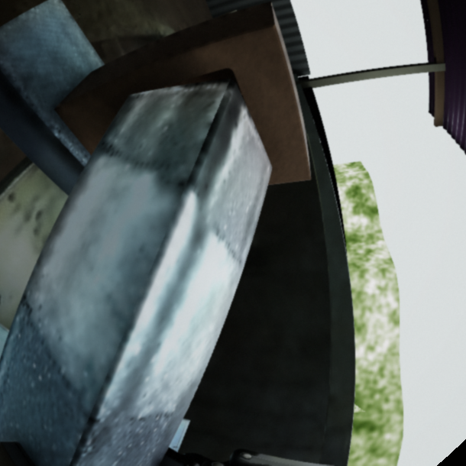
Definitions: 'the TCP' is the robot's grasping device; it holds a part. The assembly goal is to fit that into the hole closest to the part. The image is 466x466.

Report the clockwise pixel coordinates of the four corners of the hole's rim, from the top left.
(131, 98), (231, 66), (266, 161), (180, 173)
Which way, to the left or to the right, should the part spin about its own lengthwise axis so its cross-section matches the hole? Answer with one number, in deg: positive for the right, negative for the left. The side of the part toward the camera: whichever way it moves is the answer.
-1
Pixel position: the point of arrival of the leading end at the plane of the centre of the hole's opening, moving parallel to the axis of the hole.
(207, 117)
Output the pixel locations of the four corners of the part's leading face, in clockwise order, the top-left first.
(127, 95), (233, 77), (273, 170), (185, 164)
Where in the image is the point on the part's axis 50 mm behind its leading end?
(155, 242)
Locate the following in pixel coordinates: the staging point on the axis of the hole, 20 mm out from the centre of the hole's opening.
(191, 158)
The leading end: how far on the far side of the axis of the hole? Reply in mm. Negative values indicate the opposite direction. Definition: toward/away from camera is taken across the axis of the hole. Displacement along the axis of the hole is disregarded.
-8.6
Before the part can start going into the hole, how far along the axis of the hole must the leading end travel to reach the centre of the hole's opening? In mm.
11.4 mm
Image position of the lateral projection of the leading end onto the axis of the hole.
(196, 145)
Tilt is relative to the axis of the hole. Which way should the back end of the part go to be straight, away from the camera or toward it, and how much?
Toward the camera, 15 degrees.
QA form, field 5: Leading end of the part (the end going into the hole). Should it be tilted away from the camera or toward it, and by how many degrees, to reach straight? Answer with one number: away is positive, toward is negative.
15°
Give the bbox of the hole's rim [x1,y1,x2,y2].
[131, 66, 266, 173]
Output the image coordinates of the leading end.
(203, 132)
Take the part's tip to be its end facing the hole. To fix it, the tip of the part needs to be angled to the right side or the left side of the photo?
It needs to be angled to the left side.
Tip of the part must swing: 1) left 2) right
1
